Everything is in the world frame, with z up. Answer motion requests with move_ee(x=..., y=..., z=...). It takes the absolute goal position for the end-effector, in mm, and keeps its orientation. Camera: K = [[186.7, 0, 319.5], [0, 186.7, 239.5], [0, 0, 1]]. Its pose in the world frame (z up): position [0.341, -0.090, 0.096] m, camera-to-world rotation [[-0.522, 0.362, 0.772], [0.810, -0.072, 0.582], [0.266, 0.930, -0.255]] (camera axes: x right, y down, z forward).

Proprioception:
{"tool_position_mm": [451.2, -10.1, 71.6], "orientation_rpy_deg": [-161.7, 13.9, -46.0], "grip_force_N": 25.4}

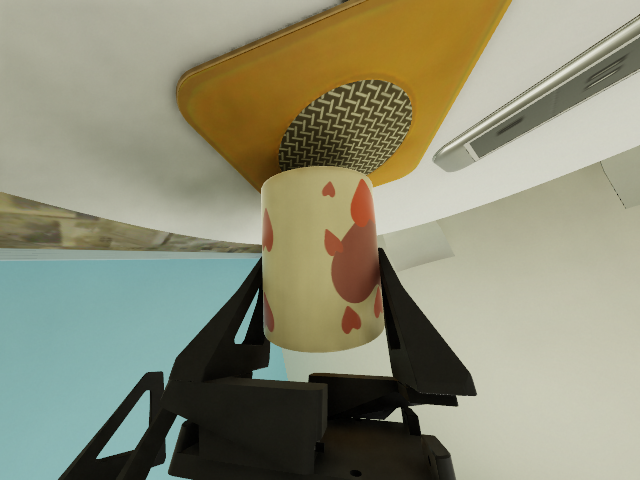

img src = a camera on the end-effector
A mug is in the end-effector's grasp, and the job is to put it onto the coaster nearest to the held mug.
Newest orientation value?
[-161.7, 13.9, -46.0]
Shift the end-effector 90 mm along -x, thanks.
move_ee(x=361.2, y=-10.1, z=71.6)
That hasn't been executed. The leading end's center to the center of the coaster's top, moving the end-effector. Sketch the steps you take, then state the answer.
Now at [451.2, -10.1, 71.6]
Move by [-20.1, 19.3, -20.9]
x: 451.2 - 20.1 = 431.1
y: -10.1 + 19.3 = 9.2
z: 71.6 - 20.9 = 50.7
Answer: move_ee(x=431.1, y=9.2, z=50.7)
